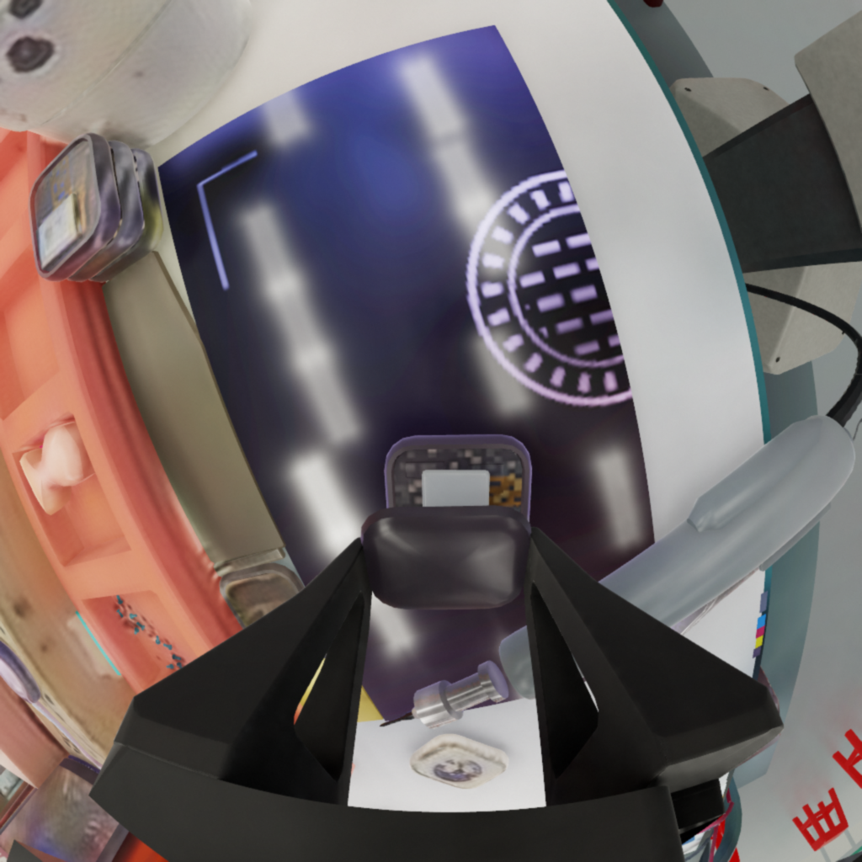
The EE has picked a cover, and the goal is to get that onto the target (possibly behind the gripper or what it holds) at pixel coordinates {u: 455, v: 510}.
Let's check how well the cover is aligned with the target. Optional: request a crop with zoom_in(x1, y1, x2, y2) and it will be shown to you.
zoom_in(380, 420, 610, 650)
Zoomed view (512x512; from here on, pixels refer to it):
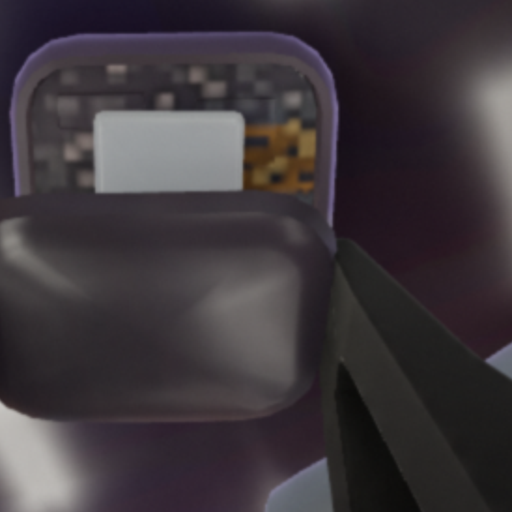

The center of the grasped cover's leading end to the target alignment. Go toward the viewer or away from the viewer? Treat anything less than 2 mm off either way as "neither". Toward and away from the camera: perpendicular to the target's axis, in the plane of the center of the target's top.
toward

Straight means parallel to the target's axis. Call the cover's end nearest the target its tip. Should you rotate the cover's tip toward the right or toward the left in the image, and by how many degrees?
Toward the right, 2°

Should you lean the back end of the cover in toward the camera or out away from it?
toward

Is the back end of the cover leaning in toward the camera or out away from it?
away
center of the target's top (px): (168, 201)
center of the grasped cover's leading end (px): (148, 309)
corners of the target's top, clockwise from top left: (91, 116), (246, 116), (240, 279), (95, 278)
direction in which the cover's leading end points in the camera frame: [0.03, -0.45, 0.89]
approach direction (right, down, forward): [0.06, -0.24, 0.97]
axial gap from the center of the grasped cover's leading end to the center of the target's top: 20 mm
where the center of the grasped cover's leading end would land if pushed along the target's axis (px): (152, 232)
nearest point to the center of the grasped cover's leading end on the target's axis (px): (167, 274)
